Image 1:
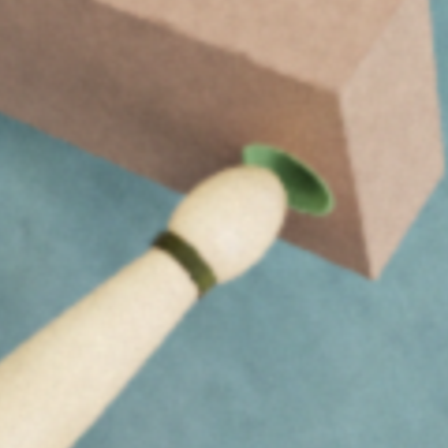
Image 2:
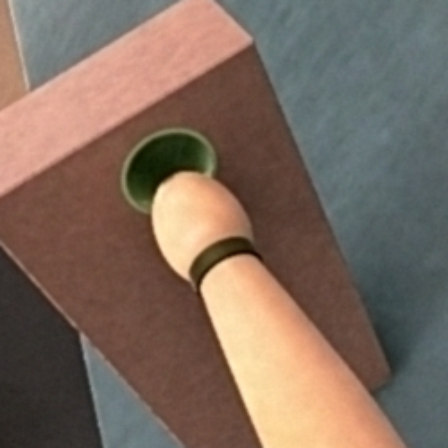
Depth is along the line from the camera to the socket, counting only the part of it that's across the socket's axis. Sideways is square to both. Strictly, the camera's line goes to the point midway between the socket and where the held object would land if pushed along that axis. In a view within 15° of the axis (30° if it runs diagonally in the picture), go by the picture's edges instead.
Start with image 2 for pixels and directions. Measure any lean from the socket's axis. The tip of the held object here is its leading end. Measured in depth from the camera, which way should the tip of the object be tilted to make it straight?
Away from the camera
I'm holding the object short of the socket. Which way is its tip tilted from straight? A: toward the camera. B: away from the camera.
A
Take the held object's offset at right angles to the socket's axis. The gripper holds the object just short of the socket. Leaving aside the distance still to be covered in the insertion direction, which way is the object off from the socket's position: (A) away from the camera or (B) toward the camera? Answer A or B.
A
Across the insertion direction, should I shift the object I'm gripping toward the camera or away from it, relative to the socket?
I should shift it toward the camera.
